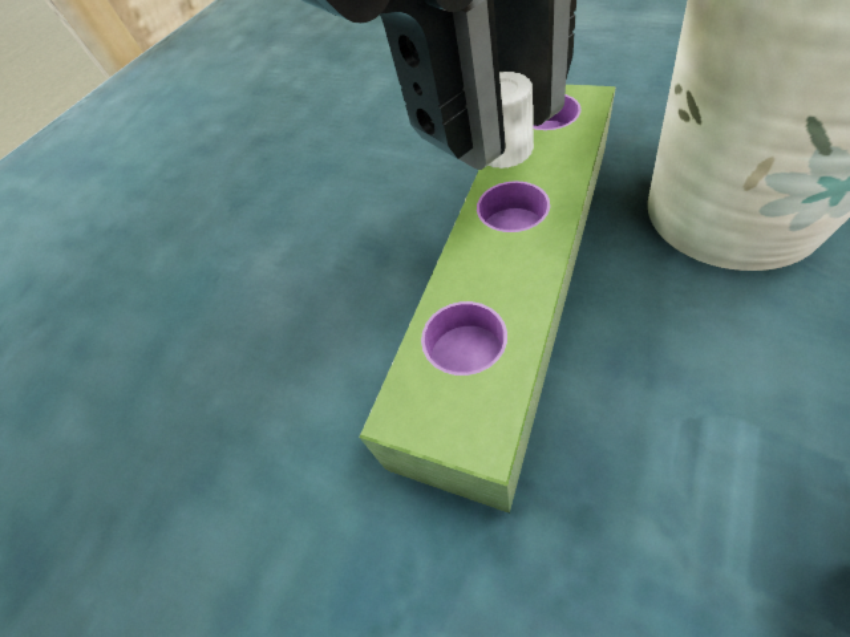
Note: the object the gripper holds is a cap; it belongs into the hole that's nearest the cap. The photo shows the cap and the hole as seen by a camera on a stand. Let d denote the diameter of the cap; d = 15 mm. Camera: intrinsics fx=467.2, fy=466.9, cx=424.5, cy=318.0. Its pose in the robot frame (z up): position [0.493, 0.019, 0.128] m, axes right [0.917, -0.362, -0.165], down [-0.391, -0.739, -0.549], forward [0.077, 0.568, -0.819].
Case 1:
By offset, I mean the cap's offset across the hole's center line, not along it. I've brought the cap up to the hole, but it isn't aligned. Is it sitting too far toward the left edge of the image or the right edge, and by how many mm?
The left edge, 2 mm
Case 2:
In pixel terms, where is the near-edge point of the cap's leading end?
(504, 169)
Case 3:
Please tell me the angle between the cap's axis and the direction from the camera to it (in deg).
52
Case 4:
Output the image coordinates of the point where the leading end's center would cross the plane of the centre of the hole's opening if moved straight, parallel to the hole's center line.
(506, 204)
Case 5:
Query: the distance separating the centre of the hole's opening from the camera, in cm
14.7 cm
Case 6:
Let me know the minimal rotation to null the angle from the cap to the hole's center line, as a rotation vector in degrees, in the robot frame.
[-1, 1, 0]
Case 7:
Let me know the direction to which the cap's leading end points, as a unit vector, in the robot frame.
[0.01, 0.01, -1.00]
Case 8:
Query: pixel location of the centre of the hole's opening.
(512, 205)
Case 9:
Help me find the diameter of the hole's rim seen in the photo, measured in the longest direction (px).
68
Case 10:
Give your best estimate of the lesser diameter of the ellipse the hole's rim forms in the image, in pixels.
47
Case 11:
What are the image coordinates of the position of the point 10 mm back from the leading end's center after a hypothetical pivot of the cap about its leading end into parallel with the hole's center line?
(503, 116)
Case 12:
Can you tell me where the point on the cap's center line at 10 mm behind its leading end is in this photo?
(503, 117)
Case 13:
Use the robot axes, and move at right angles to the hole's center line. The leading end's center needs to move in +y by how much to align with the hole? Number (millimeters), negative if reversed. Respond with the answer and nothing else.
-2
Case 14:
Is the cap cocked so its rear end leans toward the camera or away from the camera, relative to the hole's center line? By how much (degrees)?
1° toward
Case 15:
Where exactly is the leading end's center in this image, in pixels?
(504, 150)
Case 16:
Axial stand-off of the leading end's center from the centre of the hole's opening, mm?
19 mm
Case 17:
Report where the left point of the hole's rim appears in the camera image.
(479, 207)
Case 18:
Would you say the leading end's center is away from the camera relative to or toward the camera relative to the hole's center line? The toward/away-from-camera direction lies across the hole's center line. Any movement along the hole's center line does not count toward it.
Away
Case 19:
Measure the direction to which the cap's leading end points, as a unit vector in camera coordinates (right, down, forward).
[0.17, 0.53, 0.83]
